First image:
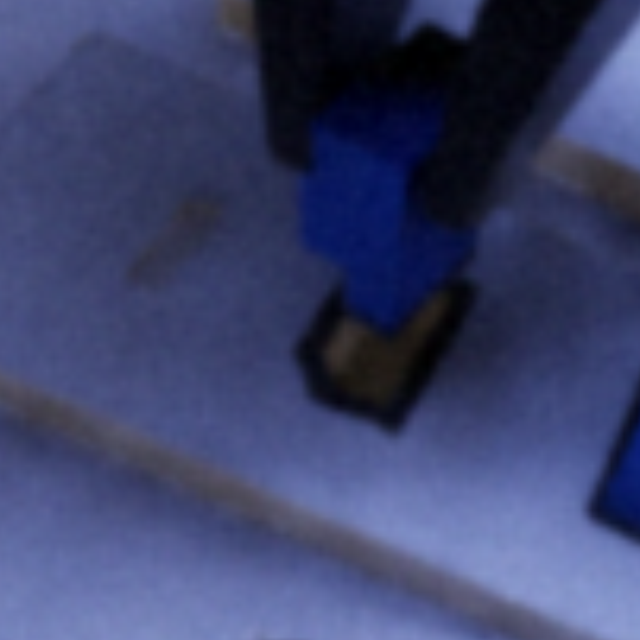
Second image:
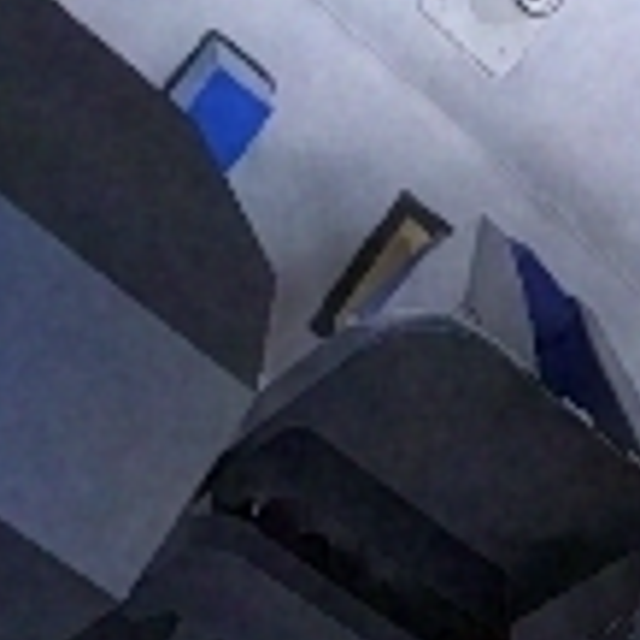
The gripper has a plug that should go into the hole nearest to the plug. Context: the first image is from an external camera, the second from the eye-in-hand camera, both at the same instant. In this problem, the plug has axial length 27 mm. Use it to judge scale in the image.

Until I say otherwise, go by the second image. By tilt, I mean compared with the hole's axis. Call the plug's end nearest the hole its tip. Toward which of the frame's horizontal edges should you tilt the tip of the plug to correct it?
Toward the bottom edge
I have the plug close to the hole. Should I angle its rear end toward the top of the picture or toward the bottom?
Top
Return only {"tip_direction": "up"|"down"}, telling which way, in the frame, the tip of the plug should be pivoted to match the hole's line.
{"tip_direction": "down"}
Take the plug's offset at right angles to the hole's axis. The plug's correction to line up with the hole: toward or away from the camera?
Away
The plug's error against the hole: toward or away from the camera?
Toward
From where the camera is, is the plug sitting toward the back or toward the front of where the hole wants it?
front
